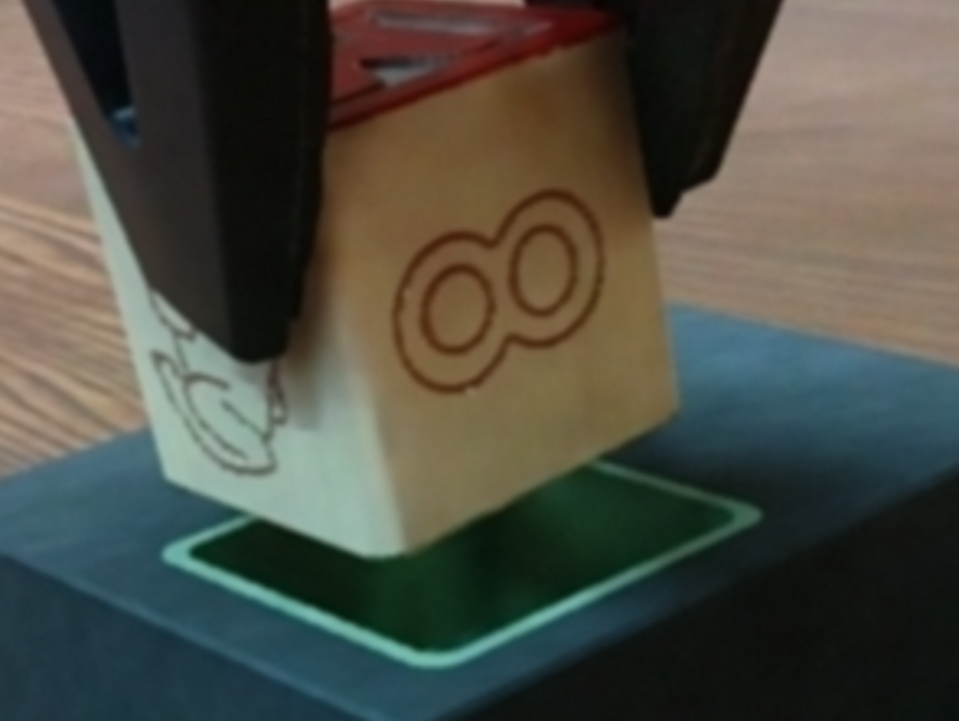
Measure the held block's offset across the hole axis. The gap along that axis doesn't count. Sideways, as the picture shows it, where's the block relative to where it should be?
Too far left
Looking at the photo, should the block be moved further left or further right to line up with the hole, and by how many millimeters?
Further right, 2.3 mm
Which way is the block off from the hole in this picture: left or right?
left
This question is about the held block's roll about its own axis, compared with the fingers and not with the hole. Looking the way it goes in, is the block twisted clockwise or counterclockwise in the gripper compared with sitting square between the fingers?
It's twisted counterclockwise in the gripper.
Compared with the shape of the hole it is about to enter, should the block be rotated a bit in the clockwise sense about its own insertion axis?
No
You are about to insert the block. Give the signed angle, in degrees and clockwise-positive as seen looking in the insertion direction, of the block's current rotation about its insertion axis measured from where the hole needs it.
+1.7°
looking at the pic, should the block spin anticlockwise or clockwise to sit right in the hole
anticlockwise
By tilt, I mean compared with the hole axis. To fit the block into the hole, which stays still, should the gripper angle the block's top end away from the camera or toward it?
Angle the top end 1.9 degrees away from the camera.
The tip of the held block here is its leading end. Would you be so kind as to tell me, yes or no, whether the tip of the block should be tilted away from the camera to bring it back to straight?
No
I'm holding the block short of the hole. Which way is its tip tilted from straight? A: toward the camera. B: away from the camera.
B
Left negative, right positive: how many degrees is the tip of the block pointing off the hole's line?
4.8°
